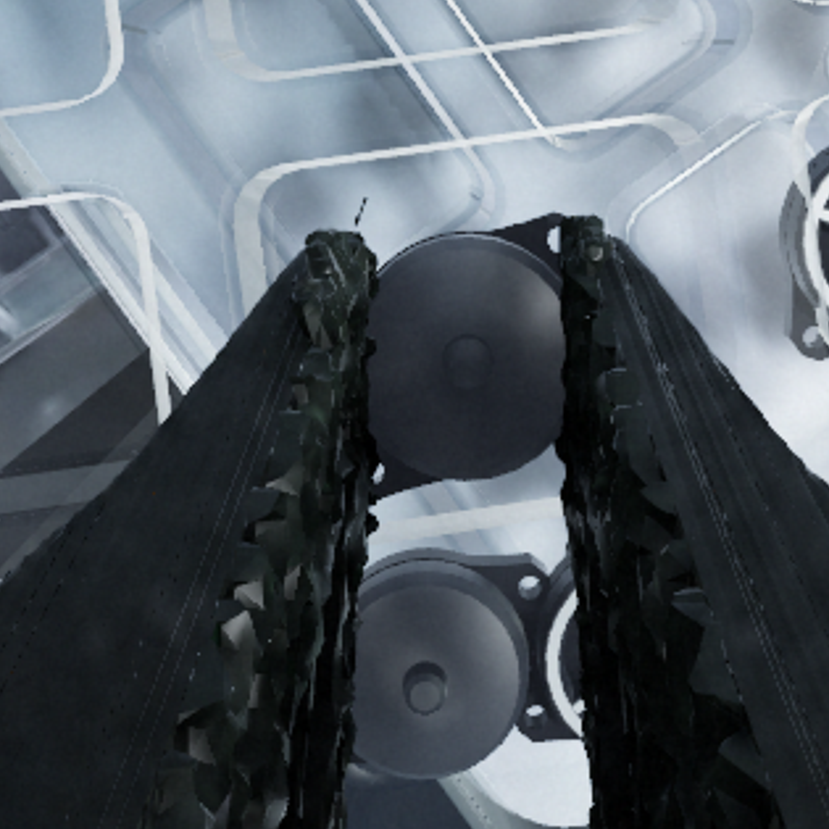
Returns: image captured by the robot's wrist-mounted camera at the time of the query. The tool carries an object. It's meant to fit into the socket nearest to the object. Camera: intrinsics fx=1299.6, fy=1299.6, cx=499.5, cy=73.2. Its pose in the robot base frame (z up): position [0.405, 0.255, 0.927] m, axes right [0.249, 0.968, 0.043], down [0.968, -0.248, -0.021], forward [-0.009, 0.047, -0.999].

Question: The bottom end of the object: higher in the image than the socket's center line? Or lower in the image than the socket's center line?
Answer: Lower
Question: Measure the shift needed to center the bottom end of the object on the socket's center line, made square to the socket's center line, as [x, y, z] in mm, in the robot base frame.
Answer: [-3.2, 2.8, 0.0]
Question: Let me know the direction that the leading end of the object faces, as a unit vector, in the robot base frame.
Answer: [0.08, -0.02, -1.00]
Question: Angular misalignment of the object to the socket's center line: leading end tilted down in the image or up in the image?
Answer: Down
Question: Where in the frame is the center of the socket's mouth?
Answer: (486, 290)
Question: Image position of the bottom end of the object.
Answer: (466, 350)
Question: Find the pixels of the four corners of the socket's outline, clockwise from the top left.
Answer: (220, 169), (708, 103), (750, 410), (260, 482)
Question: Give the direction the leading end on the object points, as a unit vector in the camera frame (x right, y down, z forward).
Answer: [-0.04, 0.10, 0.99]
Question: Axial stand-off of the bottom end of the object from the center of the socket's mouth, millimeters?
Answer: Unclear from nearly end-on: probably 4 to 16 mm. A side view would settle it.
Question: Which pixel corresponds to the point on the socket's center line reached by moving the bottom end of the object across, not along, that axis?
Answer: (489, 303)
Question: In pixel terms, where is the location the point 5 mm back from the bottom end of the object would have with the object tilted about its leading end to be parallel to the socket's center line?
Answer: (467, 363)
